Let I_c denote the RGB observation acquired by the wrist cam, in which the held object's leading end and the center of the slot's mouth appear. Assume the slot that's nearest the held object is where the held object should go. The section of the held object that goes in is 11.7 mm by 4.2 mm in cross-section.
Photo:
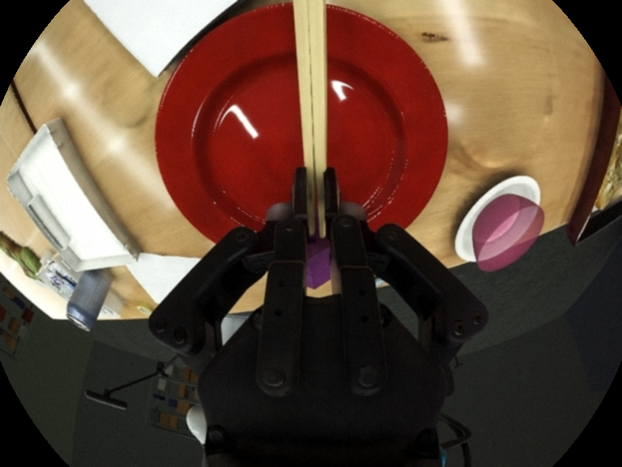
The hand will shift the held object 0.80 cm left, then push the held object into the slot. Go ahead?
Not yet. Swing the held object's back end 6° left, pivoting on its leading end. Turn it 26° counterclockwise, as seen from its back end. Then make that move, and push it straight in.
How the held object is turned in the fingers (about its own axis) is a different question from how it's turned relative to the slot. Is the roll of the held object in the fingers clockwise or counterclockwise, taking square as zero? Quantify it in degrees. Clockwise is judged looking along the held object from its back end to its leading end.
Clockwise, 23°
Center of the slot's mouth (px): (306, 240)
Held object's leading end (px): (317, 234)
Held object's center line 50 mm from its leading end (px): (315, 170)
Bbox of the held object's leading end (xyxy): [309, 230, 325, 238]
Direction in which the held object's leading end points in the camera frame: [0.04, 0.70, 0.72]
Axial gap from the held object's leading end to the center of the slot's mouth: 0.37 cm
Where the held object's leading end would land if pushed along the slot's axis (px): (317, 238)
